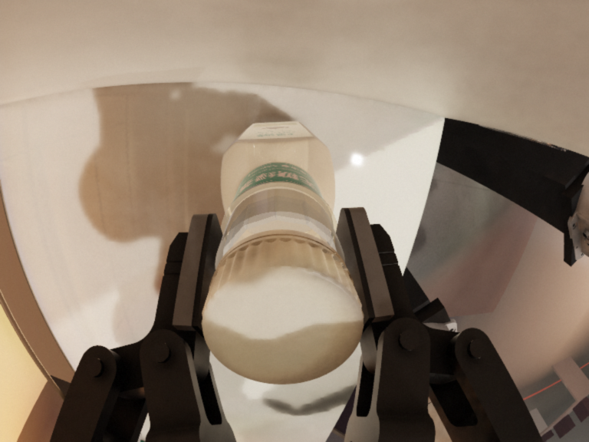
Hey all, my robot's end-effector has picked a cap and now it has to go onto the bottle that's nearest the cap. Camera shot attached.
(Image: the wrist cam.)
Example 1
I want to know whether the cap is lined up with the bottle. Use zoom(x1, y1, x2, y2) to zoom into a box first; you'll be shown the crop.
zoom(190, 160, 390, 360)
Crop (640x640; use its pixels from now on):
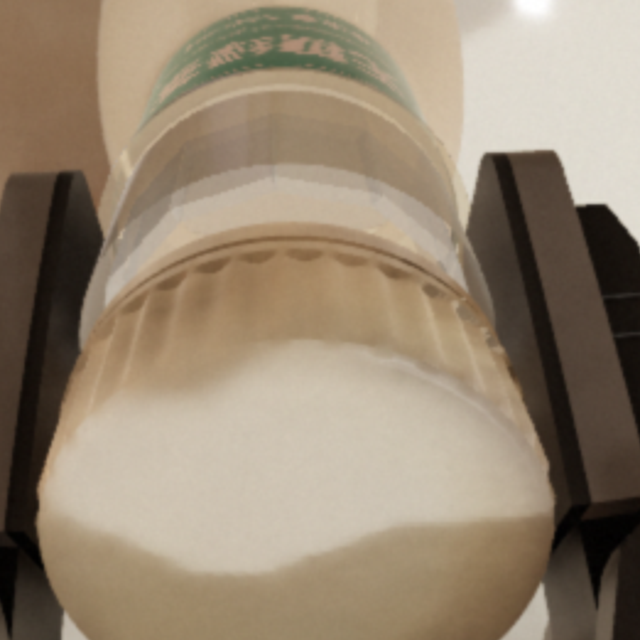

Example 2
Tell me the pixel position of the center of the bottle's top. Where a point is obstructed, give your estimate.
[289, 354]

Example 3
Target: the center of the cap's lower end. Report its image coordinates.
[293, 428]

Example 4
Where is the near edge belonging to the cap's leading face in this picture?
[286, 219]

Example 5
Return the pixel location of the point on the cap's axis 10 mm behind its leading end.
[296, 495]

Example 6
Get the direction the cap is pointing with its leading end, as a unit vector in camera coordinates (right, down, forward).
[-0.06, -0.33, 0.94]

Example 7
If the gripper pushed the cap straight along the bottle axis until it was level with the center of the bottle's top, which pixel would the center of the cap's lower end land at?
[292, 405]

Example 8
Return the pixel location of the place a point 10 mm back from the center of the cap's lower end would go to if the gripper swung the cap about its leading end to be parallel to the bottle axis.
[297, 503]

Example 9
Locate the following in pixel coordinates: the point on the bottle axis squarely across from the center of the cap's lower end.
[290, 377]

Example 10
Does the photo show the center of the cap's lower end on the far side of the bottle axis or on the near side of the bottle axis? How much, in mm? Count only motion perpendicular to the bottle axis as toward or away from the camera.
5.9 mm to the far side

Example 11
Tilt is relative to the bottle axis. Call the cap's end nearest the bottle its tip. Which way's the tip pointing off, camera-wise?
Away from the camera.
